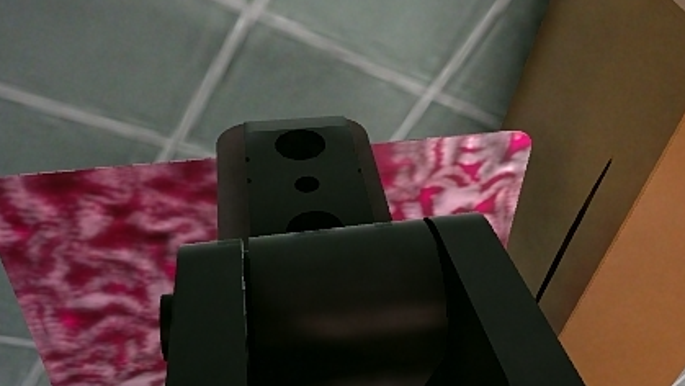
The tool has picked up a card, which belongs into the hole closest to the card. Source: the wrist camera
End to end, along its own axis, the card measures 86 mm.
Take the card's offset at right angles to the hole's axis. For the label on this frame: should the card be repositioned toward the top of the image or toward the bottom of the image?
Bottom
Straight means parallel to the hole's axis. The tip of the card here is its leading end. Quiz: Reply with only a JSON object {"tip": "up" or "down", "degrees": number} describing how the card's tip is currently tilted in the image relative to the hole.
{"tip": "up", "degrees": 8}
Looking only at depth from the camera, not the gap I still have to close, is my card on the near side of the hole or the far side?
It's on the near side.
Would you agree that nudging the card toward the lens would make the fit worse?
Yes
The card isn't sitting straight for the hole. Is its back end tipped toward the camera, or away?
Away
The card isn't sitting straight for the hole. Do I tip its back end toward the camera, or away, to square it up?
Toward
